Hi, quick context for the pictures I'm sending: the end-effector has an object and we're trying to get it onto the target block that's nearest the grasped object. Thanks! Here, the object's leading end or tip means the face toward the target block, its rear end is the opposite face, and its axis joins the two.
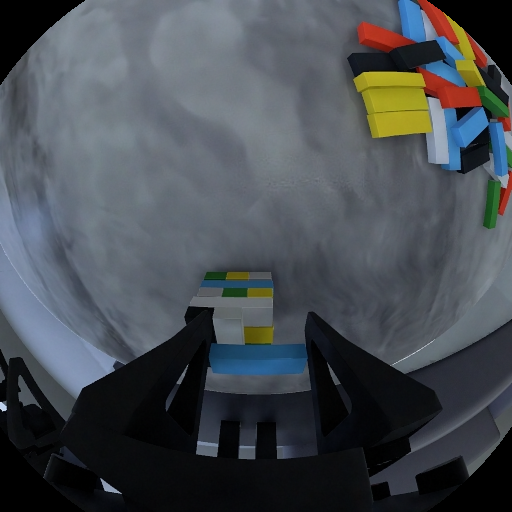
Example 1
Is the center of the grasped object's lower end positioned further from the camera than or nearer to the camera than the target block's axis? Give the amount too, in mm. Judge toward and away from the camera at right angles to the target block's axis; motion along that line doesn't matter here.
nearer, 8.1 mm
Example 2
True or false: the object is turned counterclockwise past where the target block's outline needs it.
False
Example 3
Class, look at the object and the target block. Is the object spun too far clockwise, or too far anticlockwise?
clockwise
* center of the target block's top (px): (258, 336)
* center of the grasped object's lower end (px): (258, 353)
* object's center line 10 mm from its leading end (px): (258, 367)
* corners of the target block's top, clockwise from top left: (243, 327), (273, 327), (273, 343), (244, 343)
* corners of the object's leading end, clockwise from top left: (211, 342), (305, 342), (300, 359), (214, 359)
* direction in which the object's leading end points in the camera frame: [0.00, -0.45, 0.89]
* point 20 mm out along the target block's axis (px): (258, 360)
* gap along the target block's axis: 20.5 mm
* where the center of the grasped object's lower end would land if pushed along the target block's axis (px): (258, 327)
